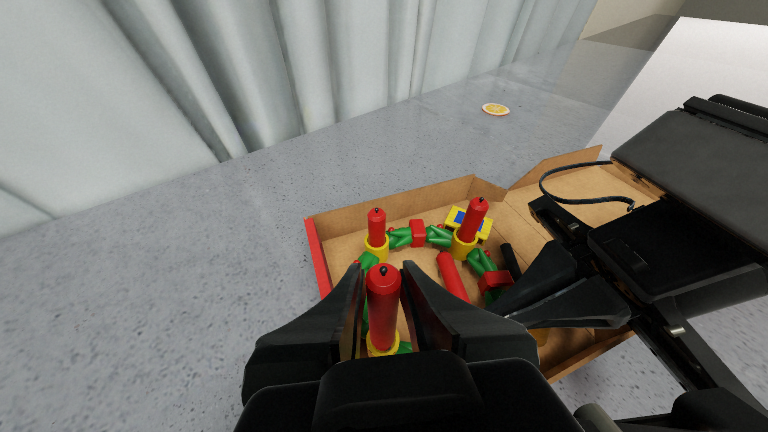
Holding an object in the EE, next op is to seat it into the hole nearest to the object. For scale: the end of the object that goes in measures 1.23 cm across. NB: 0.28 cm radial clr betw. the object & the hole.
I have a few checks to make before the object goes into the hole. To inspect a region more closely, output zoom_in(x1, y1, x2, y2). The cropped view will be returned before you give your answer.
zoom_in(330, 290, 430, 390)
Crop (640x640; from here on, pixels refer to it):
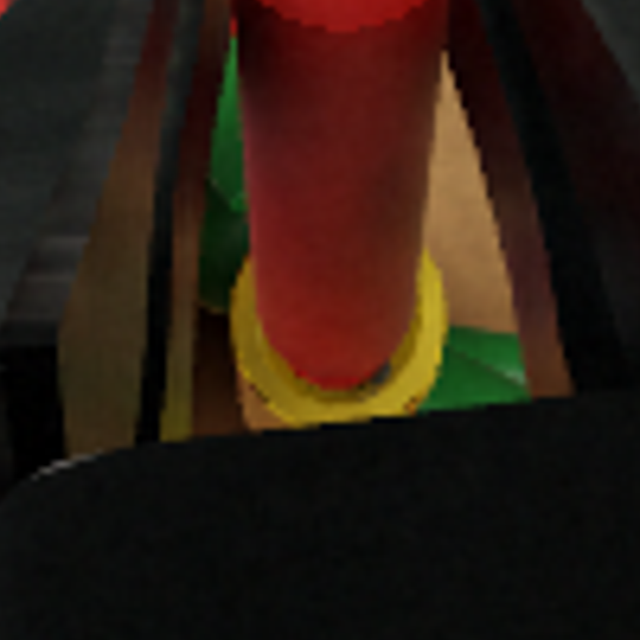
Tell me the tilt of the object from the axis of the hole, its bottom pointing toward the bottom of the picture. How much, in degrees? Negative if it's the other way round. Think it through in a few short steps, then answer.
Bottom at [335, 329]
50 mm back along its center line: [338, 100]
If it were straight, that would be at [340, 149]
The difference has a component of 49.1 px toward the top of the picture
At about 12.53 px/mm, that's 49.1 / 12.53 = 3.9 mm
Its tail end leans asin(3.9 / 50) = 4° that way, so its bottom points toward the bottom of the picture
Answer: 4
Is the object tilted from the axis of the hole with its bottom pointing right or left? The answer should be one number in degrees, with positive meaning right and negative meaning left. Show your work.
Bottom at [335, 329]
50 mm back along its center line: [338, 100]
If it were straight, that would be at [340, 149]
The difference has a component of 2.2 px left
At about 12.48 px/mm, that's 2.2 / 12.48 = 0.2 mm
Its tail end leans asin(0.2 / 50) = 0° that way
Answer: 0
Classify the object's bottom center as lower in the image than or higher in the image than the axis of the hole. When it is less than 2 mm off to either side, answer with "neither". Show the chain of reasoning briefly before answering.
Bottom at [335, 329], hole at [338, 311]
Gap along the axis ≈ 11.5 mm
Pushed straight in, it lands at [334, 359]
Its miss has a component of 48.8 px toward the bottom of the picture
Scale that way ≈ 9.96 px/mm
Offset = 48.8 / 9.96 = 4.9 mm
Answer: Lower
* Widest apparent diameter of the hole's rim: 181 px
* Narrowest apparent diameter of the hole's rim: 166 px
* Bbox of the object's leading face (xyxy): [276, 269, 393, 393]
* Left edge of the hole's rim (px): [254, 310]
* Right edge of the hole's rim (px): [421, 311]
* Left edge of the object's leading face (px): [276, 329]
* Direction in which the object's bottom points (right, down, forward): [-0.01, 0.73, 0.68]
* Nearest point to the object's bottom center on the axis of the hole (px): [339, 279]
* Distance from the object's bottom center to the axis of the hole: 4.9 mm
